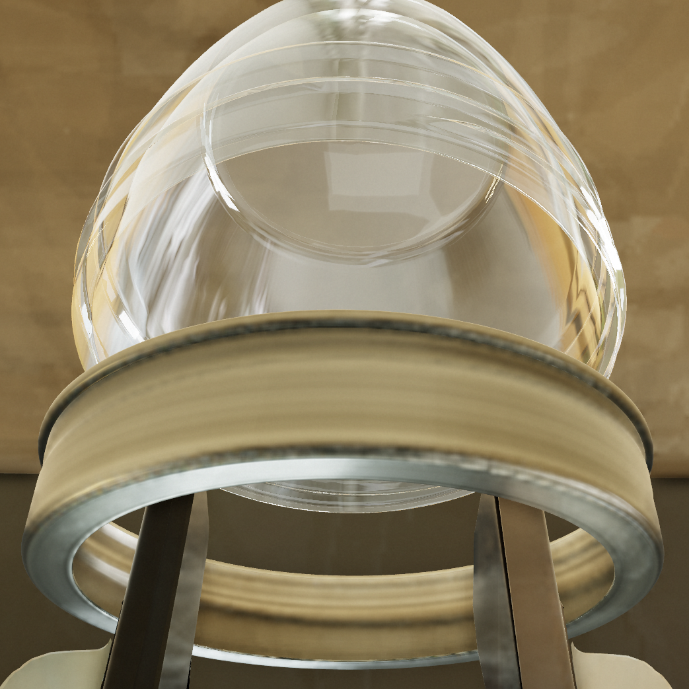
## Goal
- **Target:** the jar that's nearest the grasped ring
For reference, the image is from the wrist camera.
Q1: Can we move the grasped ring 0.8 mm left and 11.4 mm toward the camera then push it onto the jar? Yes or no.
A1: No. Tilt the grasped ring's rear end 11° toward the camera, pivoting on its leading end. Then make that move, and slide it straight on.
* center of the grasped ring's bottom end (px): [349, 477]
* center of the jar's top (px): [348, 358]
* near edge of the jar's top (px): [356, 121]
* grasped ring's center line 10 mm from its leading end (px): [348, 542]
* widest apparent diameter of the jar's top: 554 px
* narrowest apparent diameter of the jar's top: 389 px
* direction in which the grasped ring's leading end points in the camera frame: [-0.01, -0.79, 0.62]
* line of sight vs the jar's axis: 46°
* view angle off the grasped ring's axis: 65°
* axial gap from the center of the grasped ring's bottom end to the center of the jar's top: 13.6 mm
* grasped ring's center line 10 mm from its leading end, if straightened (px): [347, 535]
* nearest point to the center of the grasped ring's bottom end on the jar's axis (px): [345, 427]
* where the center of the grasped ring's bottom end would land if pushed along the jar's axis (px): [352, 407]
